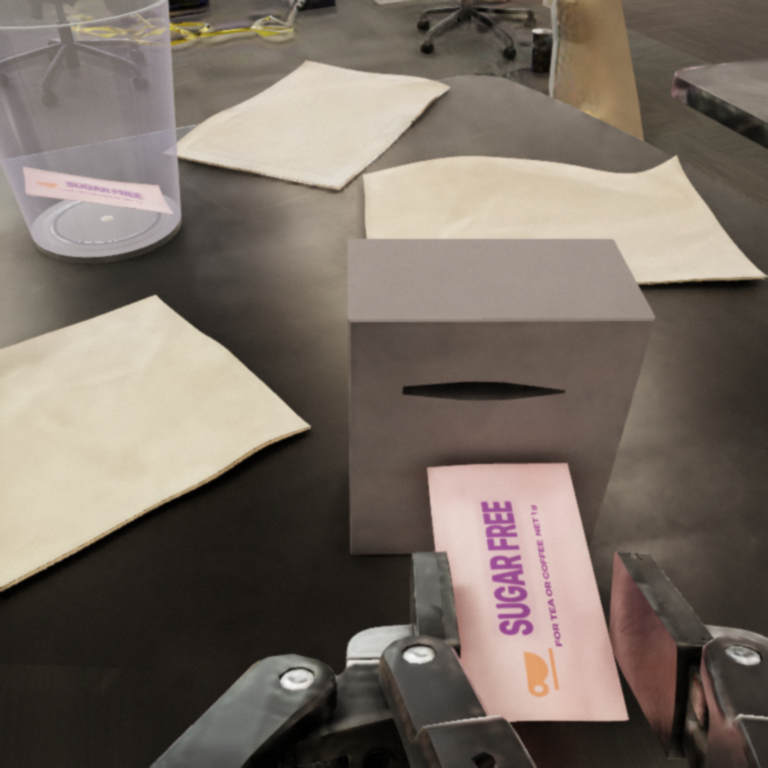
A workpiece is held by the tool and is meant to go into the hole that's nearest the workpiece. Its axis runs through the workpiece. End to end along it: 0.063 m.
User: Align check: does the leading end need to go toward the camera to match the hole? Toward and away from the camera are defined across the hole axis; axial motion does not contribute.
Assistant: Yes

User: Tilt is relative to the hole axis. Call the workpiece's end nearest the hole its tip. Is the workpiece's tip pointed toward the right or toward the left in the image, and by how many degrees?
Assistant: Toward the right, 2°

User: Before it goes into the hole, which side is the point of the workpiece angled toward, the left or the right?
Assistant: It's angled toward the right.

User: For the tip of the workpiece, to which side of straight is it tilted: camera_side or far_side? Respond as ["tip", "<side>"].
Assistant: ["tip", "camera_side"]

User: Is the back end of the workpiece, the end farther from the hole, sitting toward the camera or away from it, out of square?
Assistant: Away from it

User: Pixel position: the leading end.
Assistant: [497, 464]

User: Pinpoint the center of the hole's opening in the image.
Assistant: [484, 391]

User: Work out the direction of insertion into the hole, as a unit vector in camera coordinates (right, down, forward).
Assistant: [-0.04, -0.63, 0.78]

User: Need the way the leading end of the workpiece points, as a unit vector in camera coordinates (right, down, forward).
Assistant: [-0.04, -0.74, 0.67]

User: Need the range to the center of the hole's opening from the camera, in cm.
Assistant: 18.5 cm

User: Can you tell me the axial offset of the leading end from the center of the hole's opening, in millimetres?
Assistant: 2 mm

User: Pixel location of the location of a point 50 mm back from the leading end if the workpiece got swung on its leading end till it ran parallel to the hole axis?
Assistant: [534, 643]

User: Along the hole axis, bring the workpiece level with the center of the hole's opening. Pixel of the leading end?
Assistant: [496, 458]
